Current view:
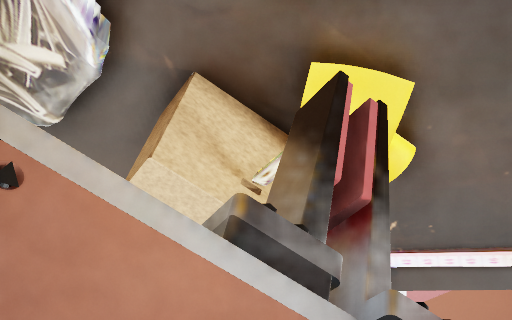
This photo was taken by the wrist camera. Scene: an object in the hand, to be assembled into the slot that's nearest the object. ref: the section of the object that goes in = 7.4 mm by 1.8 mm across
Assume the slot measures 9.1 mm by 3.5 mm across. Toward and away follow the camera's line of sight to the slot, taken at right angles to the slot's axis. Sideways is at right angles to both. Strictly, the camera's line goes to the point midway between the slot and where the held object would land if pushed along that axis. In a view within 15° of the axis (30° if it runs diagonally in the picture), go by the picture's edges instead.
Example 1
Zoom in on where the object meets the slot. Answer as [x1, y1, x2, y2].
[210, 130, 310, 230]
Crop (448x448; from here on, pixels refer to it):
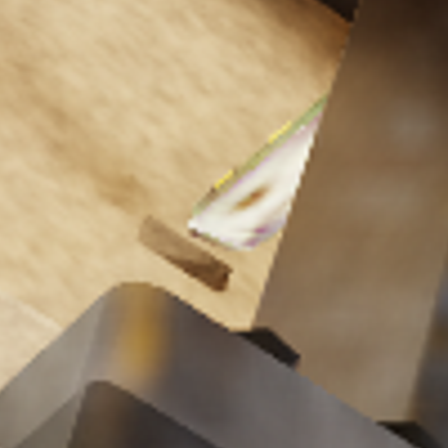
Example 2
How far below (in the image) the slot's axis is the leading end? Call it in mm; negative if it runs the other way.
0.6
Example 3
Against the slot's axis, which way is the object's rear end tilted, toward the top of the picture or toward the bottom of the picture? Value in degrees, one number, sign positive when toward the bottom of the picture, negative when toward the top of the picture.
2
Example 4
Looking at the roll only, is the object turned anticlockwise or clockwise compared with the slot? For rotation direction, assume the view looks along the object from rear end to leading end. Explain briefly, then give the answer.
Across its leading end, its midline runs from (180,227) to (242,252)
Matched to the slot, that would run from (181,220) to (241,258)
So it's rolled about 13° anticlockwise
Answer: anticlockwise
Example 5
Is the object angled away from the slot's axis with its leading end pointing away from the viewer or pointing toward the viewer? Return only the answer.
away
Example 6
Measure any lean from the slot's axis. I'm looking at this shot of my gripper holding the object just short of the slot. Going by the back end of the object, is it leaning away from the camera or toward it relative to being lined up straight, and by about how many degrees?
Toward the camera, 4°
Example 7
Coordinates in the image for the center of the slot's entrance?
(184,254)
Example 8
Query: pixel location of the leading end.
(211,239)
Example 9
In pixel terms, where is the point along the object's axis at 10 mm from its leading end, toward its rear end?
(277,185)
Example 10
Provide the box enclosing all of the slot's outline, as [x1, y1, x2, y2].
[138, 216, 231, 291]
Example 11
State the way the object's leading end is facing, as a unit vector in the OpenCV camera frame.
[-0.53, 0.46, 0.71]
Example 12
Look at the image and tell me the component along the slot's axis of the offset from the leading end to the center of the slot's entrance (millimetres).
3.2
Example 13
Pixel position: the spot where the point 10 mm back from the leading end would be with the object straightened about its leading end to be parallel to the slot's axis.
(279,177)
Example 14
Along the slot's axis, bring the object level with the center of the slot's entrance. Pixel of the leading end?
(190,258)
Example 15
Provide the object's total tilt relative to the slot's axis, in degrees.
5
